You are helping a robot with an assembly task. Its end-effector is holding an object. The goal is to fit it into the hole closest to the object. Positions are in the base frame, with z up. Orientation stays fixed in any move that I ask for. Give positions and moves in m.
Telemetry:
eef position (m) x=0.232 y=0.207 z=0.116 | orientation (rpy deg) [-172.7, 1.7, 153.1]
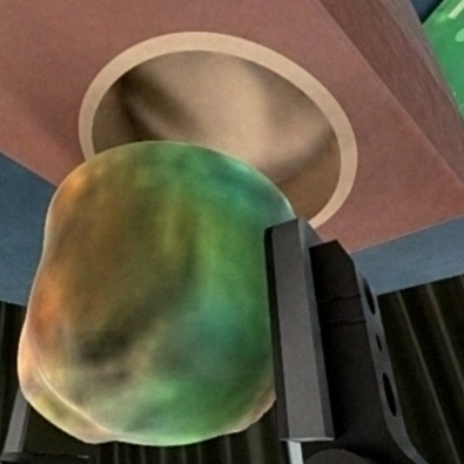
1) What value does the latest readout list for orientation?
[-172.7, 1.7, 153.1]
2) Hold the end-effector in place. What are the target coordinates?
x=0.232 y=0.207 z=0.116
